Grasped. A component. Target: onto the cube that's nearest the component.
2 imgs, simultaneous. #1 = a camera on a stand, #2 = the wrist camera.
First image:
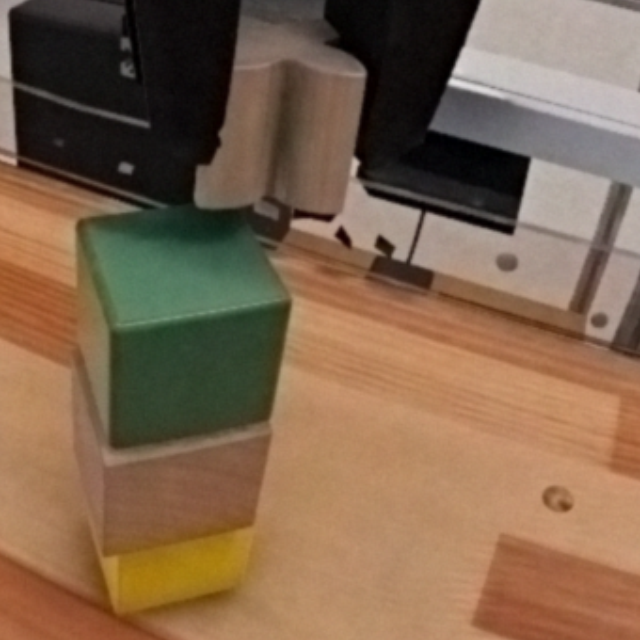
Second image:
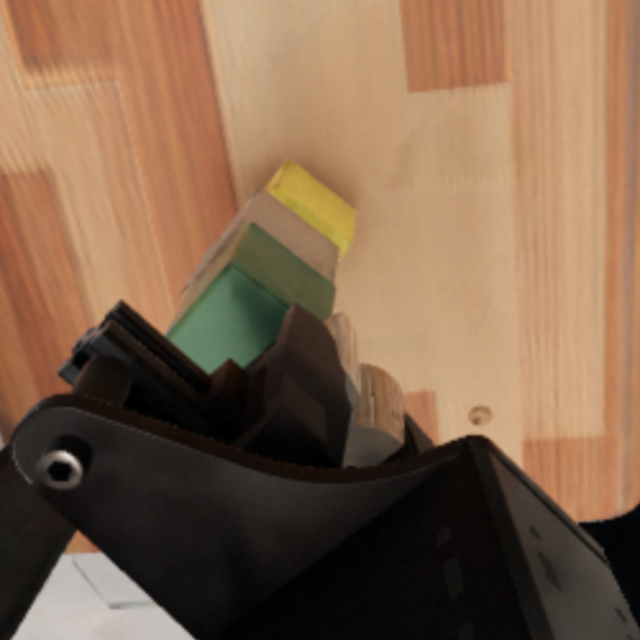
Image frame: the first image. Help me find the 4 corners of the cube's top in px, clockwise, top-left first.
[73, 215], [234, 194], [297, 298], [111, 329]
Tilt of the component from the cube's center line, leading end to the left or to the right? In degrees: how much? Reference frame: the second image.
left, 3.2°
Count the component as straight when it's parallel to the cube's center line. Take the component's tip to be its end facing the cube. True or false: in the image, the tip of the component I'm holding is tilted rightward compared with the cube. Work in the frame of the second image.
False
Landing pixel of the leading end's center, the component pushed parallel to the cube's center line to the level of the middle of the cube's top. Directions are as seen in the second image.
[329, 361]
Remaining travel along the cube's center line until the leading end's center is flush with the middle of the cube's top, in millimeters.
7 mm
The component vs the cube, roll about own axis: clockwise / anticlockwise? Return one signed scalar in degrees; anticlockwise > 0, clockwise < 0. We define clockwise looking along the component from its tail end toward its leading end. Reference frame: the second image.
-16.0
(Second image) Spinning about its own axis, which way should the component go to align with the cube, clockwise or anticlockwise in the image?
It should go anticlockwise.
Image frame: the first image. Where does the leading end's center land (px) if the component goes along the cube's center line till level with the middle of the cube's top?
[261, 208]
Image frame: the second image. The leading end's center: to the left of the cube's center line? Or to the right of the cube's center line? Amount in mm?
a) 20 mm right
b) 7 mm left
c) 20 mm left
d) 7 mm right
a
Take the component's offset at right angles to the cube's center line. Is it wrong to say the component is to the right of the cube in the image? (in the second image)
No
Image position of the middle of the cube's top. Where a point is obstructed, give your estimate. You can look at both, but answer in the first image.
[179, 255]
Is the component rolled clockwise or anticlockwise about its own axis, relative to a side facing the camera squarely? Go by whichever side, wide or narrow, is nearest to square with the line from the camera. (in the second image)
anticlockwise
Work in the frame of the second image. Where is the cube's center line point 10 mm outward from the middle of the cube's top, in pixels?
[234, 366]
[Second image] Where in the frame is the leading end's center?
[327, 376]
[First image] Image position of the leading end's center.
[265, 175]
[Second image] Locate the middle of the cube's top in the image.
[242, 343]
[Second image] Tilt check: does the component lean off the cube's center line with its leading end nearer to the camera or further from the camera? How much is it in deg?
further, 1.1°
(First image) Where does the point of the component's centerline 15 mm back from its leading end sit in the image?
[275, 94]
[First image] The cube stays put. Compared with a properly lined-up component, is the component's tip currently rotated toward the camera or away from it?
The tip is rotated 3.1° toward the camera.
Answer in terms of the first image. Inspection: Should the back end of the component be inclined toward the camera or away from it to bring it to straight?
The back end should be inclined 3.1° toward the camera.
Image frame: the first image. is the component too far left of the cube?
no
